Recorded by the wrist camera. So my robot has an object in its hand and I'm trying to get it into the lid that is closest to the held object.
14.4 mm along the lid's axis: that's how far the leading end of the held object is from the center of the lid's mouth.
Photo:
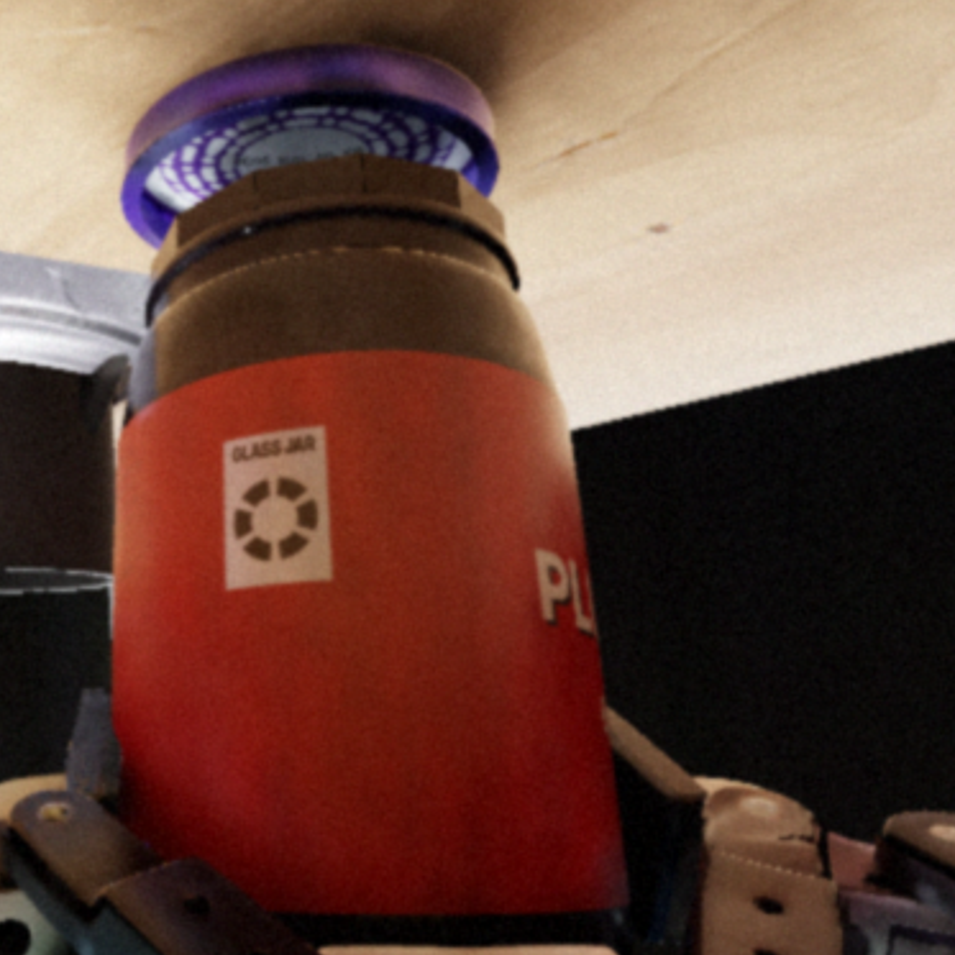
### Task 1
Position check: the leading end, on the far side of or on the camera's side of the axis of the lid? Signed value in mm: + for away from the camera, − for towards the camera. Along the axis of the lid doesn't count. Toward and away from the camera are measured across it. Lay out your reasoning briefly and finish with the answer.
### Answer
Leading end at (322, 263), lid at (303, 200)
Gap along the axis ≈ 14.4 mm
Pushed straight in, it lands at (320, 184)
Its miss has a component of 14.1 px towards the camera
Scale that way ≈ 2.65 px/mm
Offset = 14.1 / 2.65 = 5.3 mm
Final answer: -5.3

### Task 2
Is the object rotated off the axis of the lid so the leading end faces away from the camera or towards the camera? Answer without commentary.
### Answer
away

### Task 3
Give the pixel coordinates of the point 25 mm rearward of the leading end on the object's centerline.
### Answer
(329, 395)

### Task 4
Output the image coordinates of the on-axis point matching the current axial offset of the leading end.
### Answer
(306, 276)
